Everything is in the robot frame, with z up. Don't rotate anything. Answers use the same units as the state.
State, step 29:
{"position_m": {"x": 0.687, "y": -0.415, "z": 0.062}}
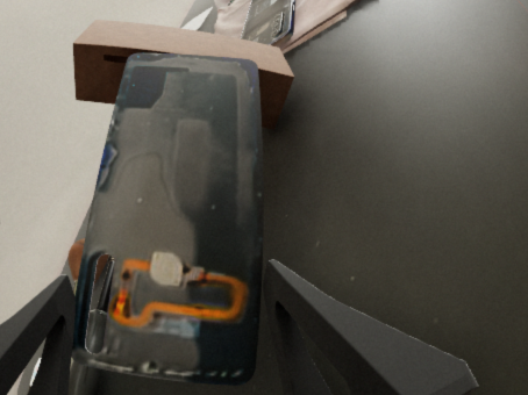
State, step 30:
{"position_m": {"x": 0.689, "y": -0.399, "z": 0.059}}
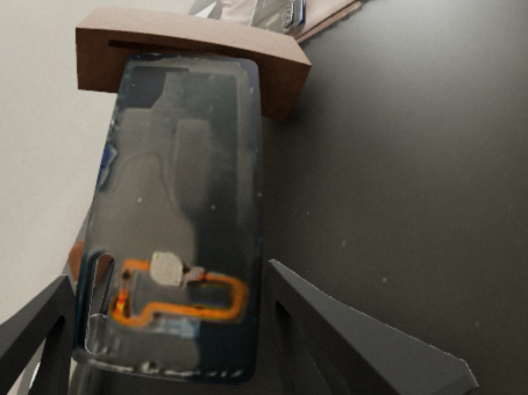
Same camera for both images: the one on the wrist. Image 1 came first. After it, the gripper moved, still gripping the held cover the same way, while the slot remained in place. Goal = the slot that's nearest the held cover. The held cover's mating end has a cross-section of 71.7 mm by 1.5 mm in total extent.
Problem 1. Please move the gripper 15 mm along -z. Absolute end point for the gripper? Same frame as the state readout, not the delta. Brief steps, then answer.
Now at {"x": 0.689, "y": -0.399, "z": 0.059}
Move by {"x": 0.000, "y": 0.000, "z": -0.015}
x: 0.689 + 0.000 = 0.689
y: -0.399 + 0.000 = -0.399
z: 0.059 - 0.015 = 0.044
Answer: {"x": 0.689, "y": -0.399, "z": 0.044}
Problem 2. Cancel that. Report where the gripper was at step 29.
{"x": 0.687, "y": -0.415, "z": 0.062}
